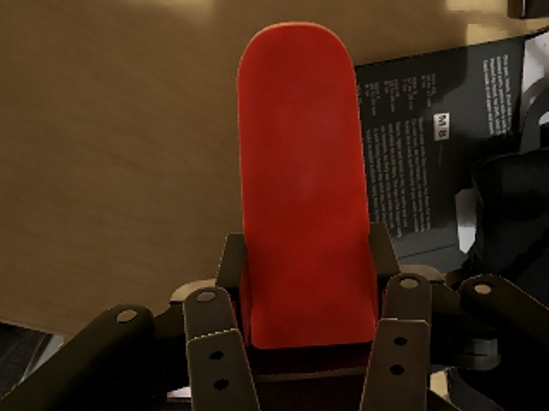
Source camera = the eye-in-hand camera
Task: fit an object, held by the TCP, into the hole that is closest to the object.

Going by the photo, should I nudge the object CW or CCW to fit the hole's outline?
Nudge it 18.1° CCW.
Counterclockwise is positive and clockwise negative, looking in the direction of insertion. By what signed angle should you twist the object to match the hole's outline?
+18.1°
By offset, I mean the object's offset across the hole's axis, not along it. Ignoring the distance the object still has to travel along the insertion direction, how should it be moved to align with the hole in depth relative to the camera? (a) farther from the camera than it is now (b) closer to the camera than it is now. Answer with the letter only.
b
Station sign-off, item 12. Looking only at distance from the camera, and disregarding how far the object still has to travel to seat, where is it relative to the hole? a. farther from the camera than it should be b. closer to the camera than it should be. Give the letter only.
a
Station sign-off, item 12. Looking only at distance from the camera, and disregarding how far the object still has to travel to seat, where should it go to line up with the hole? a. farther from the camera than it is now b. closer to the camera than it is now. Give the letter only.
b
